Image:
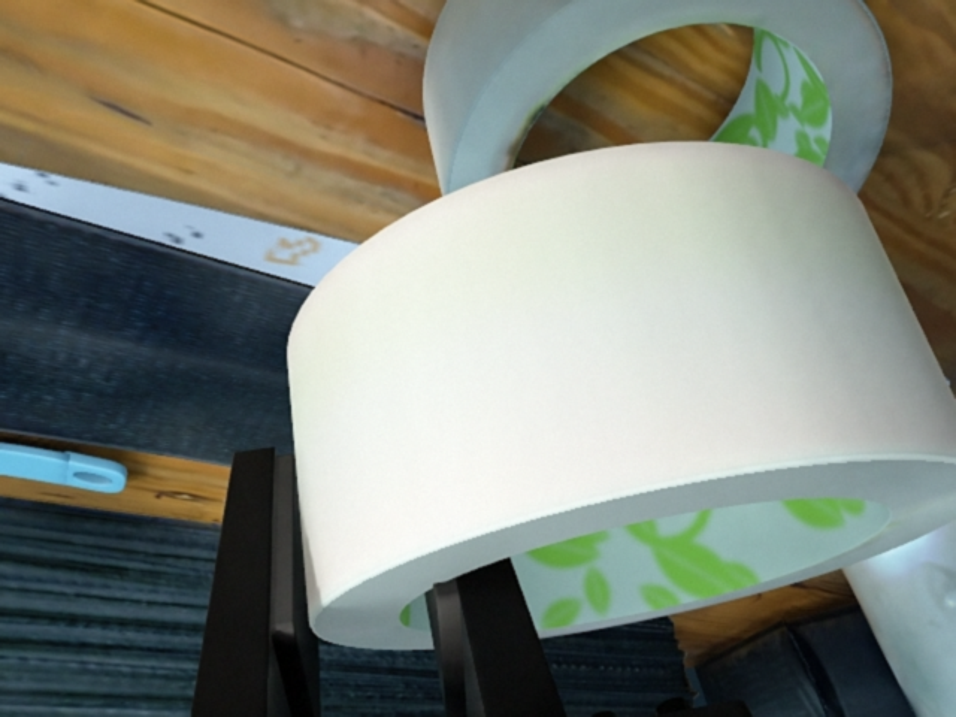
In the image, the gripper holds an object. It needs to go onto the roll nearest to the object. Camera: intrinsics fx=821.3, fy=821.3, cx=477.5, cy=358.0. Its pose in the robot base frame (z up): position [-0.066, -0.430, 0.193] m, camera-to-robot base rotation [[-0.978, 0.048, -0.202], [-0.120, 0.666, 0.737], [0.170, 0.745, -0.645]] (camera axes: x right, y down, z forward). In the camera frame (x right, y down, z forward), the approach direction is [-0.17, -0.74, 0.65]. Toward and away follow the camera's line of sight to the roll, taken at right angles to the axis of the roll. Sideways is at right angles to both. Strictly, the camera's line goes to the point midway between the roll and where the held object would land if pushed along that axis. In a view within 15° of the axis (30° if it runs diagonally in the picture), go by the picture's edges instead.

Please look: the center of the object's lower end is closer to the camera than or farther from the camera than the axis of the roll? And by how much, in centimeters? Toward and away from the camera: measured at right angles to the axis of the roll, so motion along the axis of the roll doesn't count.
closer, 2.0 cm
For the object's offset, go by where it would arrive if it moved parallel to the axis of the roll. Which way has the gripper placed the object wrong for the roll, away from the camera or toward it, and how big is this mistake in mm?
Toward the camera, 20 mm.
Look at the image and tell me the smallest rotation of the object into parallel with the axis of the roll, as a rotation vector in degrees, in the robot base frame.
[14, 2, 0]
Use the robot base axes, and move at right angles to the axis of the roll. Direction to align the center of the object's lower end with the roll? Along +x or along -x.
-x
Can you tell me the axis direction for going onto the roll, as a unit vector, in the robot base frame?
[0.00, 0.00, -1.00]
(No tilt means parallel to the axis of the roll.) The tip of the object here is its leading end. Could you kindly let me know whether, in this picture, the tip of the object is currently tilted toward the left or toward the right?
The tip is tilted toward the right.
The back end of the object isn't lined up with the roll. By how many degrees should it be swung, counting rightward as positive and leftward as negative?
+6°
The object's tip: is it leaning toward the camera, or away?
toward
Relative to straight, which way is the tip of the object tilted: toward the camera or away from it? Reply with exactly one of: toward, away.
toward
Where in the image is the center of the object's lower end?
(575, 335)
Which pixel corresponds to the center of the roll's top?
(668, 181)
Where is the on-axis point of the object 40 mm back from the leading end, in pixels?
(629, 546)
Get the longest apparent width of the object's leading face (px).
595 px
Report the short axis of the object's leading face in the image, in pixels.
276 px
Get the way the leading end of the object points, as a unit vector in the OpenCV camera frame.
[-0.17, -0.88, 0.44]
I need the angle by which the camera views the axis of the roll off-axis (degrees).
43°
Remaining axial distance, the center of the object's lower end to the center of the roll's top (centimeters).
4.9 cm
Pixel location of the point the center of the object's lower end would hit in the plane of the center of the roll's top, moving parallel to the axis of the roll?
(522, 178)
